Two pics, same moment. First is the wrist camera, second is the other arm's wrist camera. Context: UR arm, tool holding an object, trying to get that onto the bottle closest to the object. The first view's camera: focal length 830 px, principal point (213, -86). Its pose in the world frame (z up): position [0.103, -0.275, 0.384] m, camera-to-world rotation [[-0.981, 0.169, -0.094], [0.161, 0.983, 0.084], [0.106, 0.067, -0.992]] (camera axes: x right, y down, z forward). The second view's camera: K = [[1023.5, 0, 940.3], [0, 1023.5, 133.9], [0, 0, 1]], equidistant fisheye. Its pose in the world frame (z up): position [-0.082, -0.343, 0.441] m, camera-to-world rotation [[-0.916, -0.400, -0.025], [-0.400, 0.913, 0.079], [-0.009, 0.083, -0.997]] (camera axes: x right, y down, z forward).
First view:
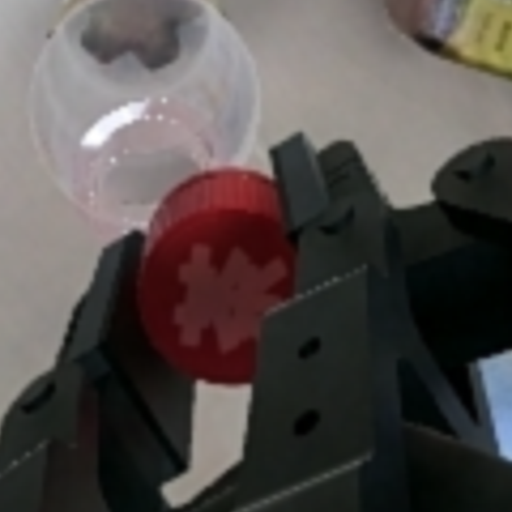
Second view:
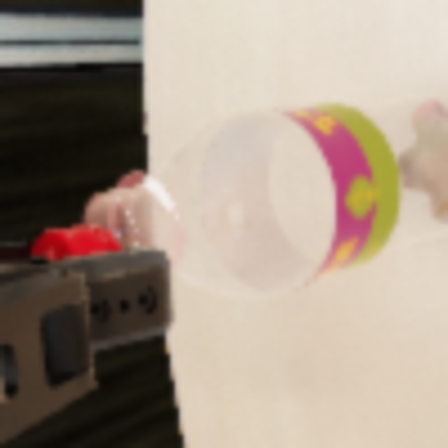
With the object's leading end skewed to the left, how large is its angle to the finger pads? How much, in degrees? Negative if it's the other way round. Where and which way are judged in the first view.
0.0
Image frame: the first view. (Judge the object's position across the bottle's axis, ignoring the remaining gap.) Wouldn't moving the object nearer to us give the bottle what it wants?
Yes
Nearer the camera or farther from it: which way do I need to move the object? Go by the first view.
Nearer the camera.
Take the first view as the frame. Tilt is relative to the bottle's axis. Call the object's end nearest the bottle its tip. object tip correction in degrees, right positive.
-6.9
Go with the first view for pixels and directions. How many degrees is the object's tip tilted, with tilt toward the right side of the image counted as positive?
6.9°
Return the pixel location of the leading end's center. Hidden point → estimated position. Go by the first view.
(230, 251)
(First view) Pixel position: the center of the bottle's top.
(155, 206)
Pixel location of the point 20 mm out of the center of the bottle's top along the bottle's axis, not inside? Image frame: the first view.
(159, 258)
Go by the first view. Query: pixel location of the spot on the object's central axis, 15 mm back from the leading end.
(231, 297)
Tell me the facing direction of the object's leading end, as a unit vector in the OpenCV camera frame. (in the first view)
[0.02, -0.07, 1.00]
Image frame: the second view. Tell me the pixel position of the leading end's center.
(100, 281)
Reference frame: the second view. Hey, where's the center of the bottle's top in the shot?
(109, 238)
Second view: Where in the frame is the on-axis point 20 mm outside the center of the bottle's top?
(60, 250)
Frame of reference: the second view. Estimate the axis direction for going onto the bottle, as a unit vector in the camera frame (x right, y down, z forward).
[0.01, -0.08, 1.00]
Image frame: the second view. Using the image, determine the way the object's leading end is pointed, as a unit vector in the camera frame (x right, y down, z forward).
[0.11, -0.02, 0.99]
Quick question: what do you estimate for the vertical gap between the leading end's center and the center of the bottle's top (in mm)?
14.0 mm
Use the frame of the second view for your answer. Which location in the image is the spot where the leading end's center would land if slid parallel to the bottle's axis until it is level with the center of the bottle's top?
(134, 271)
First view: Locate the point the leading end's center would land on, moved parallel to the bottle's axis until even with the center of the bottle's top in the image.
(221, 215)
